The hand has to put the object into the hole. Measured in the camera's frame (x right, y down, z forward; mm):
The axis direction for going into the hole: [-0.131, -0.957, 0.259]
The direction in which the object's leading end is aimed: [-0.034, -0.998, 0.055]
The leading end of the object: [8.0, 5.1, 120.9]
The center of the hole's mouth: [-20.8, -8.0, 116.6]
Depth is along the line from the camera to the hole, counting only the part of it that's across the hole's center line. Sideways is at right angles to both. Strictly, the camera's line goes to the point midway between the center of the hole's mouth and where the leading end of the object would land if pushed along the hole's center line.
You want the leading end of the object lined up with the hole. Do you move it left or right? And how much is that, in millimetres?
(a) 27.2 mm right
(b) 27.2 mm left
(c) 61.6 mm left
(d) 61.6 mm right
b
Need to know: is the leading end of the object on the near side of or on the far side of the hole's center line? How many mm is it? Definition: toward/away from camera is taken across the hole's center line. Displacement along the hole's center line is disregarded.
7.0 mm to the far side
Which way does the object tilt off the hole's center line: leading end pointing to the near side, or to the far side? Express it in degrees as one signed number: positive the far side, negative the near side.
-12.1
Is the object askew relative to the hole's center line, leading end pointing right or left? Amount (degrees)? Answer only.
5.2° right
